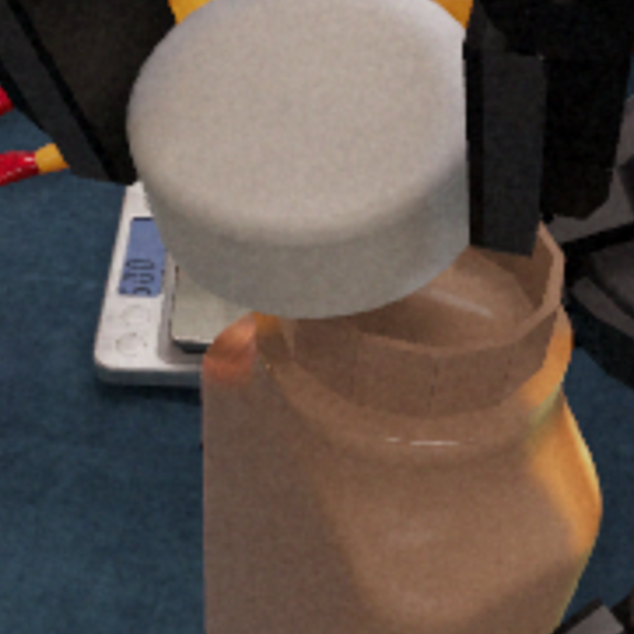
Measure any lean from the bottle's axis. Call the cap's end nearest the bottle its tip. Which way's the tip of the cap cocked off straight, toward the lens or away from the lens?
Away
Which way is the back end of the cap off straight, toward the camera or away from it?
Toward the camera, by 14.4°.
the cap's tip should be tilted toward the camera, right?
yes
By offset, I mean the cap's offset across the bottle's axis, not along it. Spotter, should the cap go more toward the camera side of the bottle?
Yes
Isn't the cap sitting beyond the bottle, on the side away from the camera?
Yes
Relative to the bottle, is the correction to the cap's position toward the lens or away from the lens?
Toward the lens
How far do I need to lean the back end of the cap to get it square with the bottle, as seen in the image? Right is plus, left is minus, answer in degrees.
6.2°
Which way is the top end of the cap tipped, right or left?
It's tipped left.
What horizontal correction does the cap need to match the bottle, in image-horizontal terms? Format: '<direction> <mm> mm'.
right 13.4 mm
